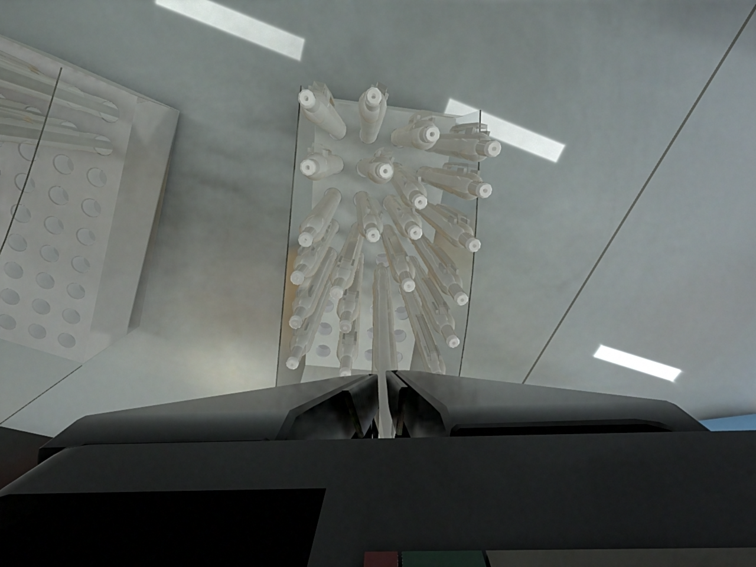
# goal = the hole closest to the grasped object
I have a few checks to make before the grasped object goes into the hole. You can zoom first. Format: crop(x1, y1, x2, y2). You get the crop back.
crop(330, 210, 430, 310)
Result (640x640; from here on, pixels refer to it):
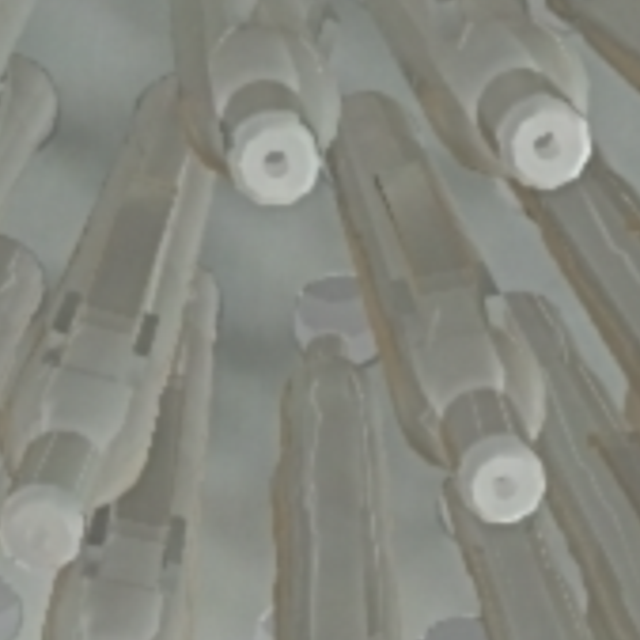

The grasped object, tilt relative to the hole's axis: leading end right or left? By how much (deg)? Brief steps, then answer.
Leading end at (328, 349)
50 mm back along its center line: (336, 570)
If it were straight, that would be at (346, 570)
The difference has a component of 10.2 px left
At about 13.16 px/mm, that's 10.2 / 13.16 = 0.8 mm
Its tail end leans asin(0.8 / 50) = 1° that way, so its leading end points right
=> Right, 1°

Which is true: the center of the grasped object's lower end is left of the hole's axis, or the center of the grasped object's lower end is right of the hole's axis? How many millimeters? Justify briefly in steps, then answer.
Leading end at (328, 349), hole at (342, 323)
Gap along the axis ≈ 2.3 mm
Pushed straight in, it lands at (328, 341)
Its miss has a component of 16.5 px left
Scale that way ≈ 10.19 px/mm
Offset = 16.5 / 10.19 = 1.6 mm
=> Left, 1.6 mm

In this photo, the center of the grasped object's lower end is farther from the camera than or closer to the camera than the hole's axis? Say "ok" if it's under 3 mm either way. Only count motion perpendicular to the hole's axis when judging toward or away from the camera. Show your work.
Leading end at (328, 349), hole at (342, 323)
Gap along the axis ≈ 2.3 mm
Pushed straight in, it lands at (328, 341)
Its miss has a component of 16.4 px farther from the camera
Scale that way ≈ 9.64 px/mm
Offset = 16.4 / 9.64 = 1.7 mm
=> ok

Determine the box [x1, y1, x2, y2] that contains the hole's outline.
[294, 276, 391, 369]

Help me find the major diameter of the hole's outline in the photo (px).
97 px

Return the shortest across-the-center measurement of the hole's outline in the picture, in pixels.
92 px

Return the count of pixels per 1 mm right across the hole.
10.2

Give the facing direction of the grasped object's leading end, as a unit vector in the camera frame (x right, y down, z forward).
[0.00, -0.39, 0.92]
